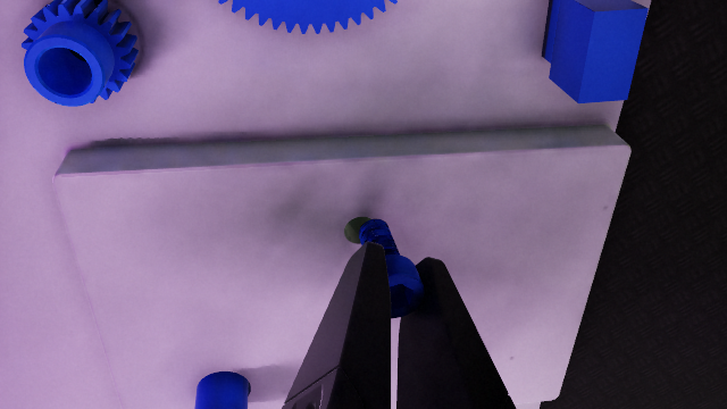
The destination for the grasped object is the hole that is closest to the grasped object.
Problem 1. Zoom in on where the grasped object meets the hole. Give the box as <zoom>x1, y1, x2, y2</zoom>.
<zoom>300, 170, 460, 330</zoom>
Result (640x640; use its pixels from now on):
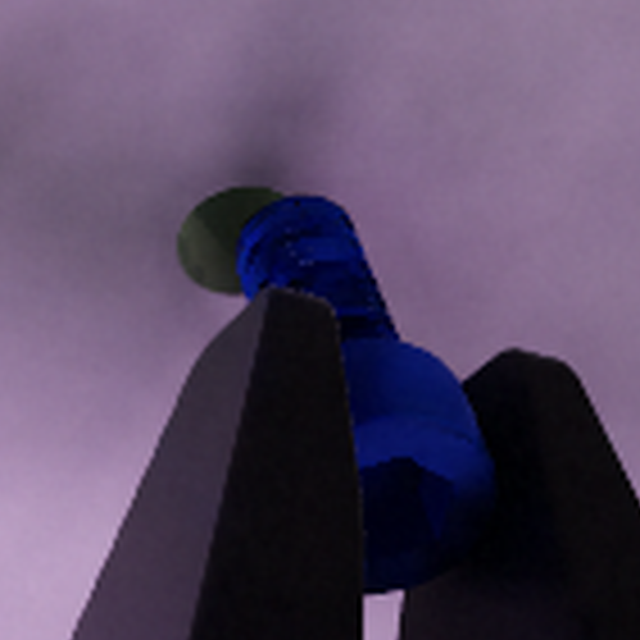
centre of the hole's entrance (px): (243, 242)
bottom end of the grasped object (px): (294, 242)
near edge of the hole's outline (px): (230, 190)
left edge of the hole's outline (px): (180, 259)
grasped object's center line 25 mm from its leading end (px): (369, 478)
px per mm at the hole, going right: 14.5
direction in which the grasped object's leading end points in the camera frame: [-0.16, -0.50, 0.85]
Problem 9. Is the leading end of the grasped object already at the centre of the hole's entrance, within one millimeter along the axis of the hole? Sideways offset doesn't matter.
no
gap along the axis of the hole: 0.0051 m
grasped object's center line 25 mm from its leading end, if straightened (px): (361, 493)
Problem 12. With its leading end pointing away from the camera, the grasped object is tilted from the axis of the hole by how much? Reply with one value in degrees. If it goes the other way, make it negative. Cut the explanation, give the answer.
+2
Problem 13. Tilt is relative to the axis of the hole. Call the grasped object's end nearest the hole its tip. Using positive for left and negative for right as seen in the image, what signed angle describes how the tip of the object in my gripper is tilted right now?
2°
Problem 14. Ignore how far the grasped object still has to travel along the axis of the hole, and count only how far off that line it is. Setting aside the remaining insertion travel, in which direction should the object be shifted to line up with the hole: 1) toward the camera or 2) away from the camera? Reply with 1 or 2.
2
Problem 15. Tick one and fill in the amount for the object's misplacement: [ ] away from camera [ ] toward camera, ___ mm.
Toward camera, 2.7 mm
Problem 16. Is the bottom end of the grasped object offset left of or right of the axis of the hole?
right
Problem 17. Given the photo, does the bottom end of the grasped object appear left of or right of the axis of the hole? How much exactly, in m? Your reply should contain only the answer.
right, 0.0033 m
